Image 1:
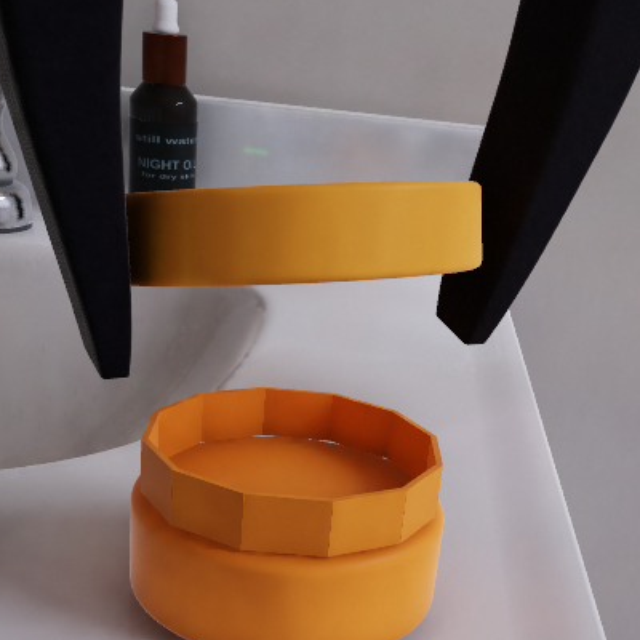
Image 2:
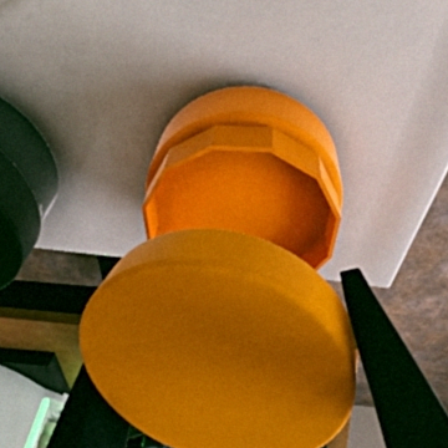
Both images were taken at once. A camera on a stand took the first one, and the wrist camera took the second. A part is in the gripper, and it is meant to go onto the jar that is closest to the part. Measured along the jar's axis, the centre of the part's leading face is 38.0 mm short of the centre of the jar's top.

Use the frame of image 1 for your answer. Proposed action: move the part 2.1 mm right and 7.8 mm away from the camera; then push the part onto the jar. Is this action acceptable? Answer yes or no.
No. Tilt the part's tail end 7° right and 11° toward the camera, pivoting on its leading end. Then make that move, and slide it straight on.
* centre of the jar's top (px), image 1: (294, 436)
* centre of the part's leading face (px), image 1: (296, 274)
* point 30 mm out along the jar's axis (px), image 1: (304, 304)
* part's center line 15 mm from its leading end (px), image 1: (292, 196)
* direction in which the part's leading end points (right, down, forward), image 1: [0.04, 0.96, 0.26]
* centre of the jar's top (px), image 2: (238, 233)
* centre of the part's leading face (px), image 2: (221, 338)
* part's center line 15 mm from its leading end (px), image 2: (209, 376)
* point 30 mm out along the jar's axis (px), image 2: (231, 300)
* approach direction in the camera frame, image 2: [0.11, -0.70, 0.70]
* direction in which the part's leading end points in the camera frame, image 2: [0.24, -0.55, 0.80]
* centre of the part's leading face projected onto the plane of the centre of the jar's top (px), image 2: (232, 249)
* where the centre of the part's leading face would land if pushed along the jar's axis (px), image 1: (283, 449)

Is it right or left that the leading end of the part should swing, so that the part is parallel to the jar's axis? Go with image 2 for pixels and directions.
left

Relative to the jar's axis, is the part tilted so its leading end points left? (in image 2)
no
